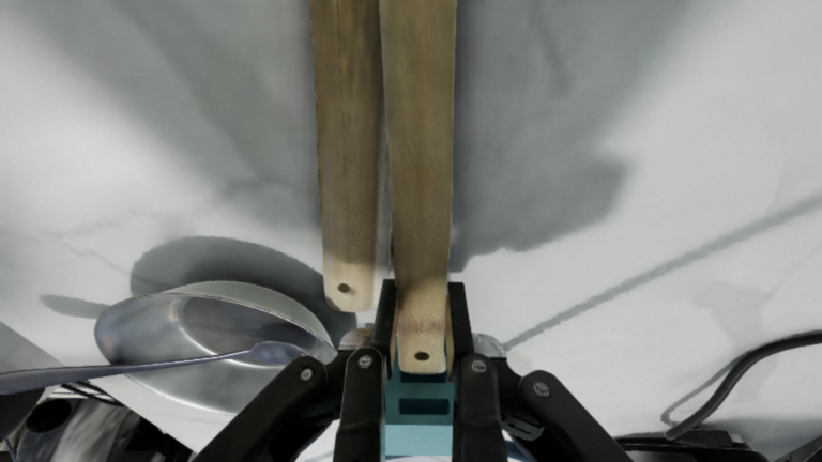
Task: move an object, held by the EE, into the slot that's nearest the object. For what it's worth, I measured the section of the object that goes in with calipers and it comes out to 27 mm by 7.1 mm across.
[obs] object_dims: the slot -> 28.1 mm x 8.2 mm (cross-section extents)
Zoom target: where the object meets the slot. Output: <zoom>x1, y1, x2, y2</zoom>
<zoom>350, 250, 530, 430</zoom>
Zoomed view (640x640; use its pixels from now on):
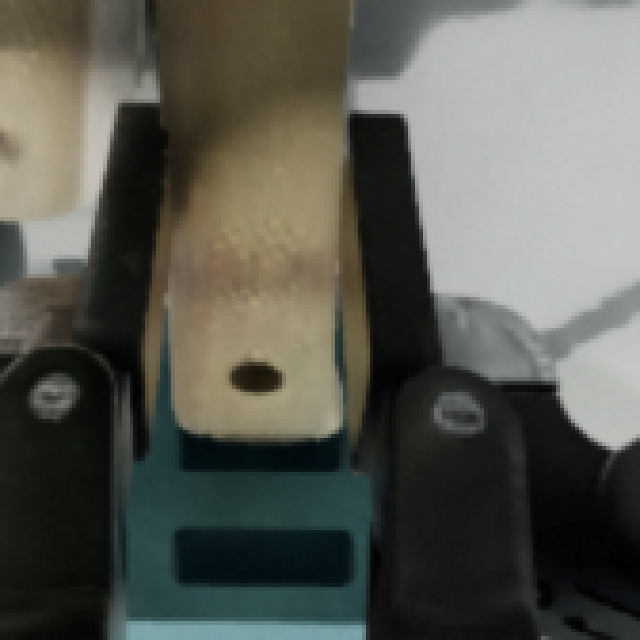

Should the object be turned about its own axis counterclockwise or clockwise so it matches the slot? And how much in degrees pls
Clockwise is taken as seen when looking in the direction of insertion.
Counterclockwise, 2°

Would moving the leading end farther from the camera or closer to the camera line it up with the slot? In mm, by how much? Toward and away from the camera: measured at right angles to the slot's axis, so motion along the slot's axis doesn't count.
Closer, 1.7 mm

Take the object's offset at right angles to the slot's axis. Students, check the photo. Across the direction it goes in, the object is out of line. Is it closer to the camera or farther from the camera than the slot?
Farther
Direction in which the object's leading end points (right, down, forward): [0.02, 0.83, 0.56]

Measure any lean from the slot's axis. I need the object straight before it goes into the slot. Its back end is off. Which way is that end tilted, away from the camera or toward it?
Away from the camera.
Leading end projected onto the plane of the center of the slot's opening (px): (259, 436)
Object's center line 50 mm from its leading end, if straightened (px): (259, 235)
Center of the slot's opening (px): (261, 446)
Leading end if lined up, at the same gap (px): (261, 437)
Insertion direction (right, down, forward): [0.02, 0.80, 0.60]
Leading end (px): (259, 427)
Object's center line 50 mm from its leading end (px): (259, 223)
